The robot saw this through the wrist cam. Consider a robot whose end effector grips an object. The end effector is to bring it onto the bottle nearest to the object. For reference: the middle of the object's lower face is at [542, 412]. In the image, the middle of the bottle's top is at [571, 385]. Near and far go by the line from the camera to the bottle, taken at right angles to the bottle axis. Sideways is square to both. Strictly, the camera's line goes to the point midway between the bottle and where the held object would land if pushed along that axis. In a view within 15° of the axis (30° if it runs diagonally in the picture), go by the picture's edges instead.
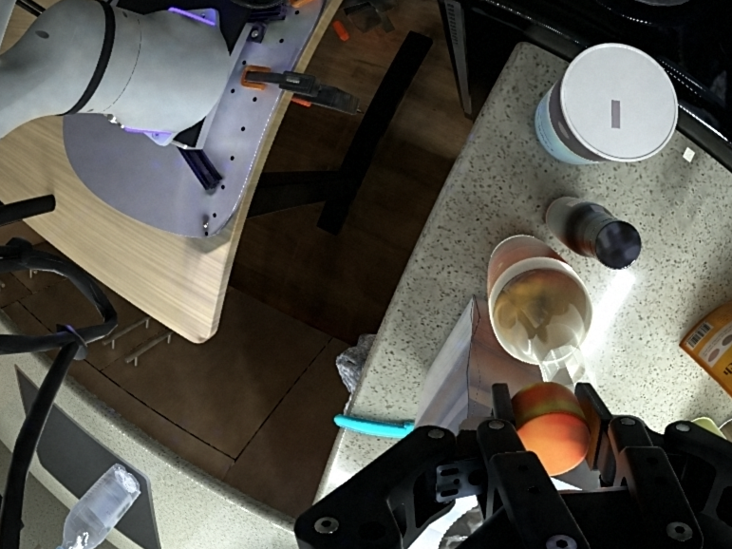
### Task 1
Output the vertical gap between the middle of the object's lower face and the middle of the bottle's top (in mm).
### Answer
23.0 mm
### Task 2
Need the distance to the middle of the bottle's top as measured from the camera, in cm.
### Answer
19.0 cm
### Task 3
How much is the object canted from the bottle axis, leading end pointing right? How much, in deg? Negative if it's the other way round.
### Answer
0
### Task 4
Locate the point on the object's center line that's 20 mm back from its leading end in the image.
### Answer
[549, 442]
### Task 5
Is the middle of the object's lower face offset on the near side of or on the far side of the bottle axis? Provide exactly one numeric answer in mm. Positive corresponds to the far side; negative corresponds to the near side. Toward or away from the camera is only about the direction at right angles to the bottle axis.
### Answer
-6.9
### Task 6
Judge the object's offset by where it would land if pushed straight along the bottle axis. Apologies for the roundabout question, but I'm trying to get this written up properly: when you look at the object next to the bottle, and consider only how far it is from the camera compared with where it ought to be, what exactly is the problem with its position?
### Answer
It's too close to the camera
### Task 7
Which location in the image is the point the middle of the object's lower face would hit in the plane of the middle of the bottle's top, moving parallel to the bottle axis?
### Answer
[535, 384]
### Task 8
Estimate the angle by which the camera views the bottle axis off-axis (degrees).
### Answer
32 deg
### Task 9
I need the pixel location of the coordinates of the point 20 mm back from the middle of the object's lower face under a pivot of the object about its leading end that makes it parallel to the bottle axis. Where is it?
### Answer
[549, 441]
